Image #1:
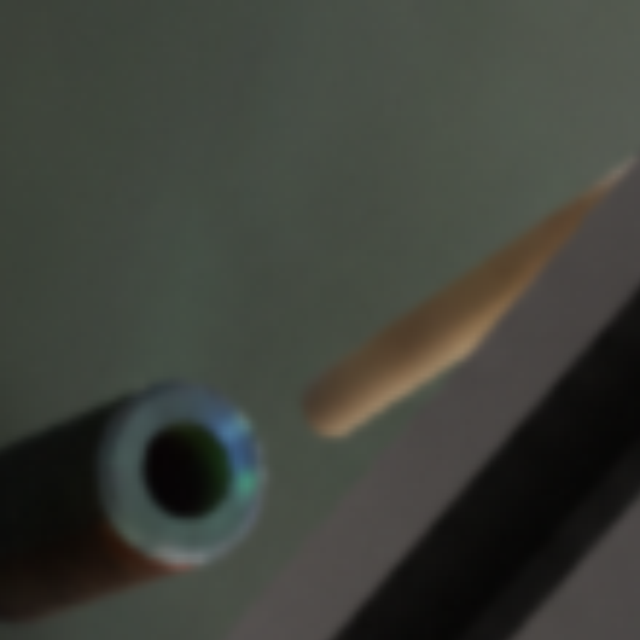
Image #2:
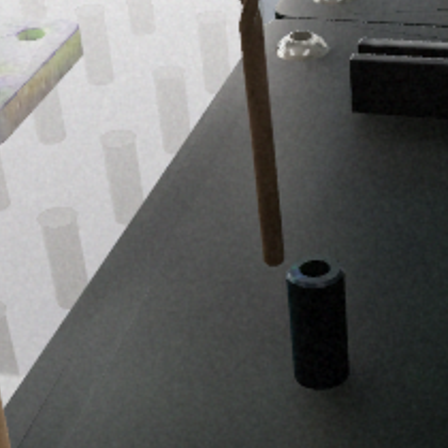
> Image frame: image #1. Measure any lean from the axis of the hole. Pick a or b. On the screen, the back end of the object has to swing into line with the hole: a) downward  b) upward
a

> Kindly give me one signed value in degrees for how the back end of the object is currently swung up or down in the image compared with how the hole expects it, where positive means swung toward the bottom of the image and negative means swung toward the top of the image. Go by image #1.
-6.5°

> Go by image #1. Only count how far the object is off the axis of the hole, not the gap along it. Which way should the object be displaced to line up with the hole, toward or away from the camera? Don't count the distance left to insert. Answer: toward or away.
toward

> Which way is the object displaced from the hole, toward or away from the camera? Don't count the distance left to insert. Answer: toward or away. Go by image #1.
away

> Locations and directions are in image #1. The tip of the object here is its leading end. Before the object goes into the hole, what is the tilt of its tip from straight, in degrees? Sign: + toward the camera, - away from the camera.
+2.4°
